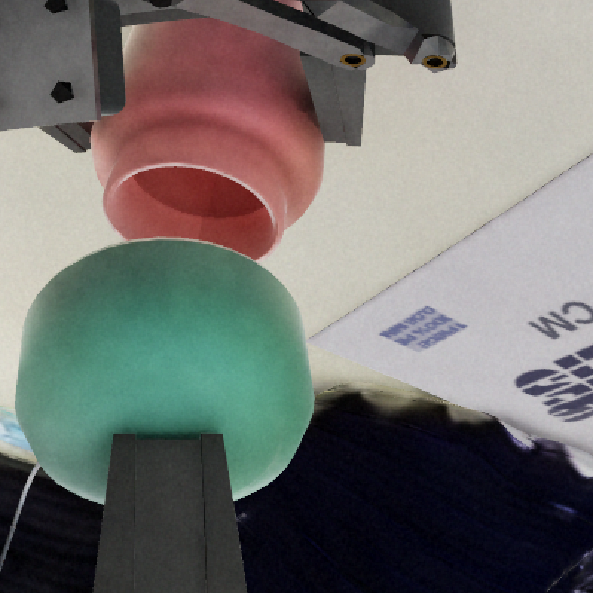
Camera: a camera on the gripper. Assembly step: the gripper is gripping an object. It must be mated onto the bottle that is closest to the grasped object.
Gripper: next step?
Tilt the object's back end 10° left and 19° away from the camera, pivoting on its leading end. Move the object 8.9 mm away from the camera. Then push it straight on.
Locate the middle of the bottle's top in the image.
(191, 221)
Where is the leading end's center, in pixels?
(163, 341)
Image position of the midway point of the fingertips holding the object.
(167, 470)
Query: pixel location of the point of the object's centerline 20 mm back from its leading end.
(164, 399)
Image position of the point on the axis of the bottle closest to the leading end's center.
(160, 355)
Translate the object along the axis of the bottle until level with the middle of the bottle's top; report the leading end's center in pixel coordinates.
(195, 204)
